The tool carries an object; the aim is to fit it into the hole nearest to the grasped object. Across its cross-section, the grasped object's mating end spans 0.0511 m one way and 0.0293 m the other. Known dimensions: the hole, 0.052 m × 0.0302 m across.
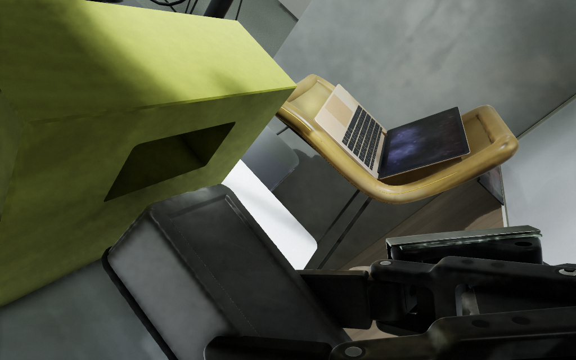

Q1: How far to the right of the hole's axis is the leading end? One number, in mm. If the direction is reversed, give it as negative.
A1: -15.7
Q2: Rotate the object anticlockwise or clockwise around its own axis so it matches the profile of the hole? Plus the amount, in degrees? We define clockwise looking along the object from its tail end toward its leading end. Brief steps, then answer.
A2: Across its leading end, its midline runs from (146, 233) to (187, 188)
Matched to the hole, that would run from (152, 231) to (181, 190)
So it's rolled about 12° clockwise
Answer: Anticlockwise, 12°
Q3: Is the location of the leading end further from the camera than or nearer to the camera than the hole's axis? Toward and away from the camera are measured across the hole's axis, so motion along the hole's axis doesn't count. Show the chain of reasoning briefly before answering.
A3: Leading end at (166, 212), hole at (176, 157)
Gap along the axis ≈ 12.5 mm
Pushed straight in, it lands at (146, 188)
Its miss has a component of 7.2 px further from the camera
Scale that way ≈ 0.96 px/mm
Offset = 7.2 / 0.96 = 7.5 mm
Answer: Further
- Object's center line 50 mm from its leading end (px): (246, 316)
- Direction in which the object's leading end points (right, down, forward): [-0.64, -0.76, 0.13]
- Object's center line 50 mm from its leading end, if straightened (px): (248, 315)
